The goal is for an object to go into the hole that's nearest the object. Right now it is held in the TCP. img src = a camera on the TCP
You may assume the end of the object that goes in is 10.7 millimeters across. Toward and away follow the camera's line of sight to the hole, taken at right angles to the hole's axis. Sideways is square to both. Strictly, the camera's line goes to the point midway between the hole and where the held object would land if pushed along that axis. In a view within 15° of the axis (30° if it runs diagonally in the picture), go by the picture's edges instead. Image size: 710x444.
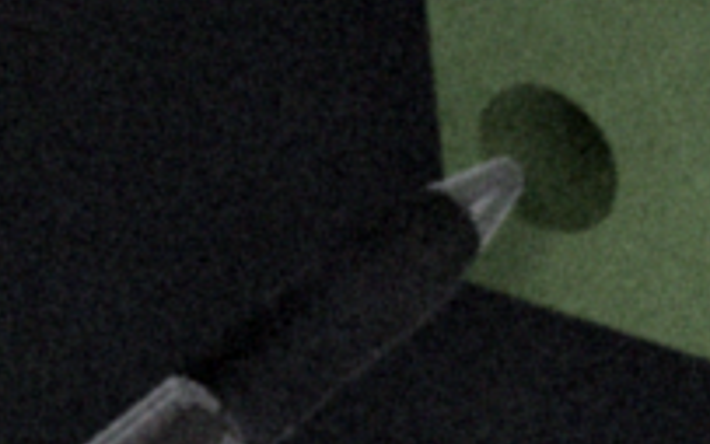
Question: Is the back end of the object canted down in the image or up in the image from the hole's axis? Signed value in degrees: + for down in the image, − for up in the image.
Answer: 0.7

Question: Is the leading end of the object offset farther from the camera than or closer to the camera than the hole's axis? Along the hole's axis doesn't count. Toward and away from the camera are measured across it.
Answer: farther

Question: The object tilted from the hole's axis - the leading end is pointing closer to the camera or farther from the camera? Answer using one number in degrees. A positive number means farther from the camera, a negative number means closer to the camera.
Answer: -8.8
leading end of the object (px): x=511, y=172
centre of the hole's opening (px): x=546, y=159
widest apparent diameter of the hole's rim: 166 px
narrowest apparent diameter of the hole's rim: 118 px
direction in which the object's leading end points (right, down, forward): [0.72, -0.58, 0.39]
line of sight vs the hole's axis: 45.7 degrees
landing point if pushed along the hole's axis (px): x=533, y=154
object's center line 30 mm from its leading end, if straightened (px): x=307, y=333
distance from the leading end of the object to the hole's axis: 1.4 mm
